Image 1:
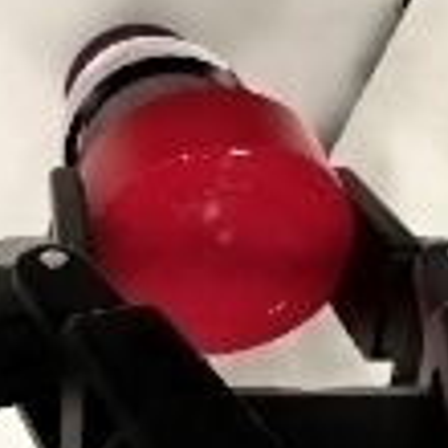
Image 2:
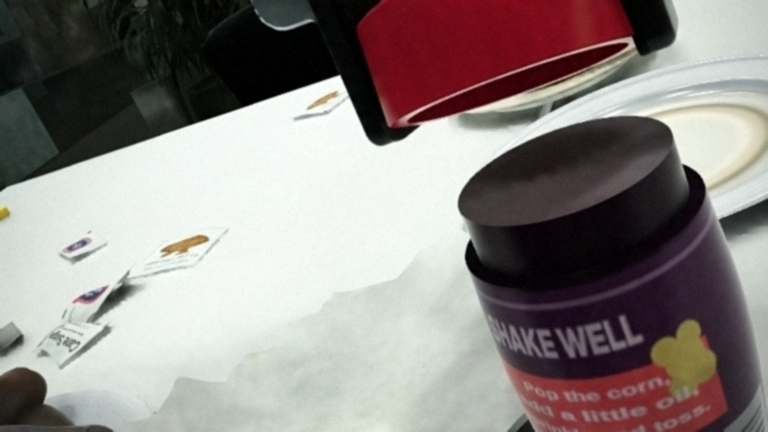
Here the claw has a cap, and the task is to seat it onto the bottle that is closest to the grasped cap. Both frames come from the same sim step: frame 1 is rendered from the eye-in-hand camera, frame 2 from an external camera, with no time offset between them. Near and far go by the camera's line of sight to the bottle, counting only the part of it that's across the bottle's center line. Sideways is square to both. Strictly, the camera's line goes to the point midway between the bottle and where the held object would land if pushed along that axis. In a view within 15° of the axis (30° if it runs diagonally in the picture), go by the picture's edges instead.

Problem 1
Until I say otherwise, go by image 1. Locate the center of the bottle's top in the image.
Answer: [172, 170]
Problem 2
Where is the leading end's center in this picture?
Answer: [197, 196]
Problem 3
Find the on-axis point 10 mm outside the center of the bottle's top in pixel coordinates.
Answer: [178, 182]
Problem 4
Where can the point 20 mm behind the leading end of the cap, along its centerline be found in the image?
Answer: [217, 262]
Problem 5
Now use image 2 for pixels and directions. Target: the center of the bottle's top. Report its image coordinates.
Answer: [560, 167]
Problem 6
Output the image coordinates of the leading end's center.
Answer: [515, 85]
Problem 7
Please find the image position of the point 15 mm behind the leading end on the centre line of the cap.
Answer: [490, 8]
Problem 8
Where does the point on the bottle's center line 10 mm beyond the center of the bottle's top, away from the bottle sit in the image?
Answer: [543, 120]
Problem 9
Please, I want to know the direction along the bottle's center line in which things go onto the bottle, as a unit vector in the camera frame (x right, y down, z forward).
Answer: [0.39, 0.85, 0.35]
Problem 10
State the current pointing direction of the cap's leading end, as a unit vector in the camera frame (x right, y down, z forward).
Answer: [0.32, 0.95, 0.00]
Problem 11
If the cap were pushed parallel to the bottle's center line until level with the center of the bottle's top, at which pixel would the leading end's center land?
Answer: [547, 169]
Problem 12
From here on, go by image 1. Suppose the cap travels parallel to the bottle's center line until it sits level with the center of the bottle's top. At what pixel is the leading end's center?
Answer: [185, 174]
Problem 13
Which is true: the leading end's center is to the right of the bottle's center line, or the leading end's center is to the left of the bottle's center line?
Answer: right
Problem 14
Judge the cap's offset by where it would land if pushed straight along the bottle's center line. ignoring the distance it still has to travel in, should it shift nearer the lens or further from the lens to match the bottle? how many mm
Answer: nearer the lens, 2 mm
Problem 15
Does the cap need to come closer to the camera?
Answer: Yes.
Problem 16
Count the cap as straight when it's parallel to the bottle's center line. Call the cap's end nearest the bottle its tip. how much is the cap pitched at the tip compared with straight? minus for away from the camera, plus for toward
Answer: +20.3°
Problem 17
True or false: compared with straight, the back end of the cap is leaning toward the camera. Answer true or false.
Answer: false
